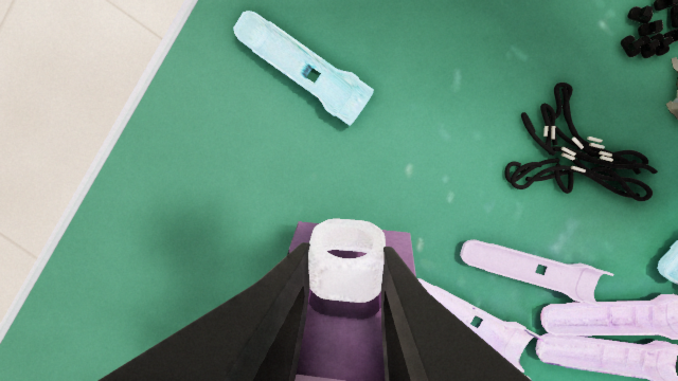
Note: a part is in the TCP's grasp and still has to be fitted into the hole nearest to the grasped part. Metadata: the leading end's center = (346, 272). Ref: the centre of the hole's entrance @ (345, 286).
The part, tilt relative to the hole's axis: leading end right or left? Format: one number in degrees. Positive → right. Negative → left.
2
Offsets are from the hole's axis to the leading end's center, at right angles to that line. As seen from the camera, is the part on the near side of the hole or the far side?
near
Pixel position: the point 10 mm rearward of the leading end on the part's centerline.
(347, 252)
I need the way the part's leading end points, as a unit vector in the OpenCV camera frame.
[-0.02, 0.85, 0.52]
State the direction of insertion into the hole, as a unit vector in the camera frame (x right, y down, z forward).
[-0.05, 0.85, 0.53]
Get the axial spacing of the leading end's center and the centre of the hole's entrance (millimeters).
12 mm
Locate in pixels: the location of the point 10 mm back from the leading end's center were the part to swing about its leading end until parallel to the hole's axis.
(347, 252)
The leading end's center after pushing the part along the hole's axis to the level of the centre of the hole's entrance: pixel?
(344, 294)
